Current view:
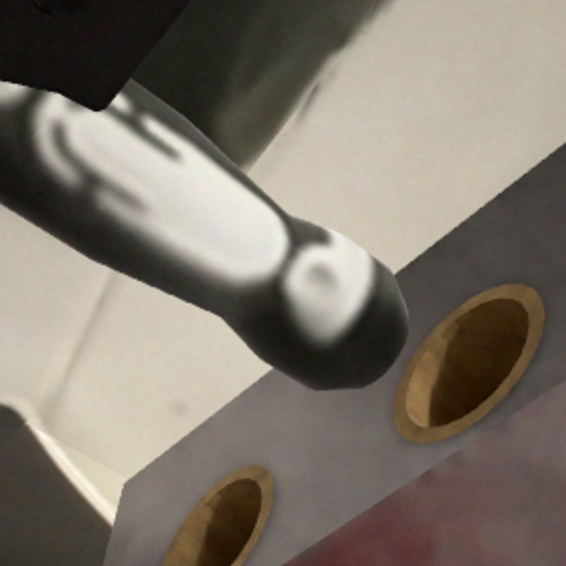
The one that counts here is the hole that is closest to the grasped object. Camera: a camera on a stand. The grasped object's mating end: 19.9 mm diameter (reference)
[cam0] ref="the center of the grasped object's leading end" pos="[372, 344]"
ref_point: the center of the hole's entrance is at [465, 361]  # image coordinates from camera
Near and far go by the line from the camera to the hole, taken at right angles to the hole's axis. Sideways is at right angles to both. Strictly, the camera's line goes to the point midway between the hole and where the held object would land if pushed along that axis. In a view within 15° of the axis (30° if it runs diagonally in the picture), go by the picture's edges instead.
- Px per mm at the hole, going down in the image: 7.2
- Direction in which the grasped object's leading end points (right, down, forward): [0.75, 0.47, 0.47]
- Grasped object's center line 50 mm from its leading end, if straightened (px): [95, 108]
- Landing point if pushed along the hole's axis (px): [425, 389]
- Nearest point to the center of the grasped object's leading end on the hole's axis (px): [412, 314]
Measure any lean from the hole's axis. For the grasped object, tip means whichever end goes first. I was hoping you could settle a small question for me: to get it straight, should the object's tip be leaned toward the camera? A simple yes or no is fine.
Yes
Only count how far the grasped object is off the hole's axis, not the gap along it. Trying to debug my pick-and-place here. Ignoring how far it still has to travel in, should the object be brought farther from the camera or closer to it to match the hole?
Closer
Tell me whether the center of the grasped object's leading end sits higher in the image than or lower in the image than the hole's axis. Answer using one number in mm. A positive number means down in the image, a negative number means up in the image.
7
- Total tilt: 10°
